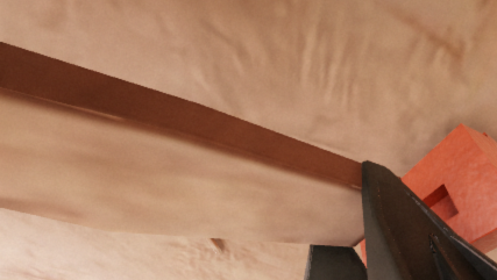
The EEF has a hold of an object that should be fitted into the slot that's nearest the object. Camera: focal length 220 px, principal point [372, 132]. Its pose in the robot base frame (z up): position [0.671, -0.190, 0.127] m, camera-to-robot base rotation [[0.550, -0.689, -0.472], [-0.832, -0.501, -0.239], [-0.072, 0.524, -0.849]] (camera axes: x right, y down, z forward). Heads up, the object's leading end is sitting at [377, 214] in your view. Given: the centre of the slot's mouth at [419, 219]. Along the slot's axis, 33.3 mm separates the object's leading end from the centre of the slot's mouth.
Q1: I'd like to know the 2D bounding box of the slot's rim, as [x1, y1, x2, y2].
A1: [390, 183, 458, 253]
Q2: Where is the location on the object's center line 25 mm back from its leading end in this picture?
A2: [329, 204]
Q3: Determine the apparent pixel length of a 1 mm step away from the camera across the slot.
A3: 1.3
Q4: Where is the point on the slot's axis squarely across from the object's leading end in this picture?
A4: [372, 214]
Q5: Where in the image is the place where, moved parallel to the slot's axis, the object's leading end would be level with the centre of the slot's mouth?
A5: [424, 219]
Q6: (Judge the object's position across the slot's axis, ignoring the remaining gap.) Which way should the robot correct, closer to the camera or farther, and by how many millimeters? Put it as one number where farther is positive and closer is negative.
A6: +3.6 mm
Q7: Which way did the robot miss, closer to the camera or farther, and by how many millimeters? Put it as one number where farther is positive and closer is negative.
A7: -3.6 mm
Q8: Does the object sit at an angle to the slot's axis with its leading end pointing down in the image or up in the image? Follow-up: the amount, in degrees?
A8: 3 deg down
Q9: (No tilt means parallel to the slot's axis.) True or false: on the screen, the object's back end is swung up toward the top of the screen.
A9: True
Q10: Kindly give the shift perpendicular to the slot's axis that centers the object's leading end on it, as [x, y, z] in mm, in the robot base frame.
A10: [-3.2, 0.6, -1.6]
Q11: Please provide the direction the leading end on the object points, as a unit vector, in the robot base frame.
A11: [0.02, -0.96, -0.27]
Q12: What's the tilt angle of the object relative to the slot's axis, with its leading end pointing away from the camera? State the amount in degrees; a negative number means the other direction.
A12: -3
